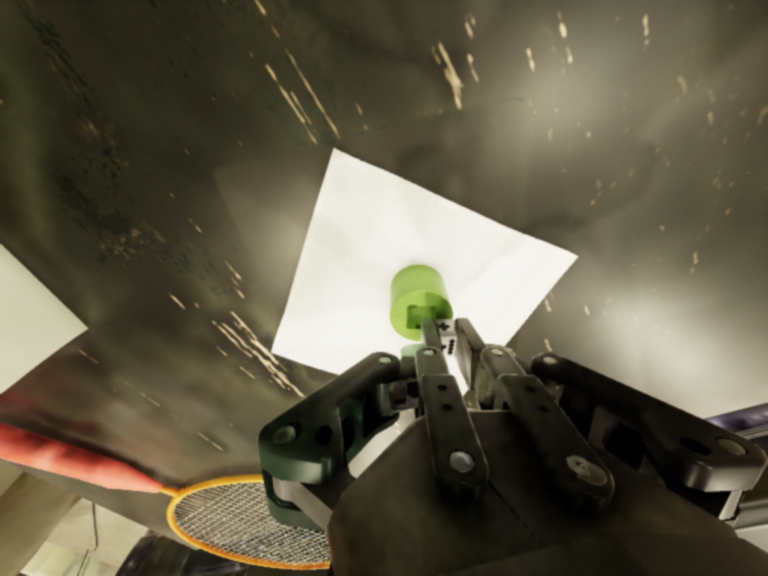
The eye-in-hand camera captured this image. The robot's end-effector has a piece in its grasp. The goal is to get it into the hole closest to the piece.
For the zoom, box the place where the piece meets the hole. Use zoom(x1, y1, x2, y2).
zoom(390, 270, 500, 380)
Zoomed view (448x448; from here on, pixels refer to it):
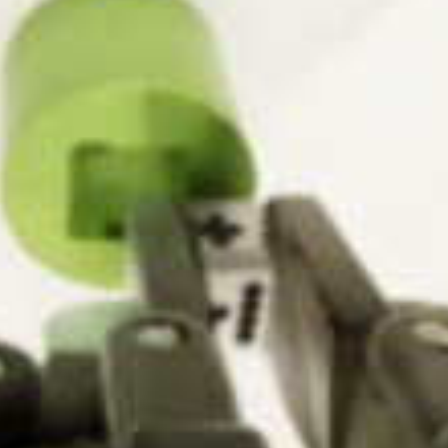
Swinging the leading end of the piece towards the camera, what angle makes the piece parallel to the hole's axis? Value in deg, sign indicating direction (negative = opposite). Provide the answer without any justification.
+0.2
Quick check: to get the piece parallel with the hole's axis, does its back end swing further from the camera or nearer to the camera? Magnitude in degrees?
0.2 degrees further
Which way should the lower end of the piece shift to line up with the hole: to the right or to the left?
Left
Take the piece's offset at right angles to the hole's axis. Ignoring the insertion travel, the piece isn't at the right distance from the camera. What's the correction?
Bring it closer to the camera.
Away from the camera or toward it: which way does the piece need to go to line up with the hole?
toward
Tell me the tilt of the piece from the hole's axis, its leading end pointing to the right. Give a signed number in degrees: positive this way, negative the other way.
-0.6
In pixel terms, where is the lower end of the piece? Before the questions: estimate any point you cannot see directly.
[203, 240]
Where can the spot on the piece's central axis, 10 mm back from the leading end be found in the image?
[214, 285]
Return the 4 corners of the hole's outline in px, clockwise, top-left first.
[71, 143], [192, 146], [180, 242], [65, 239]
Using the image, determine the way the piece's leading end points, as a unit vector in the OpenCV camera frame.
[0.02, -0.51, 0.86]
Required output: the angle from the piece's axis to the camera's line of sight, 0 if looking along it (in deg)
39.5
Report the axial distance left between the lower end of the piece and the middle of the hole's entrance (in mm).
2.6
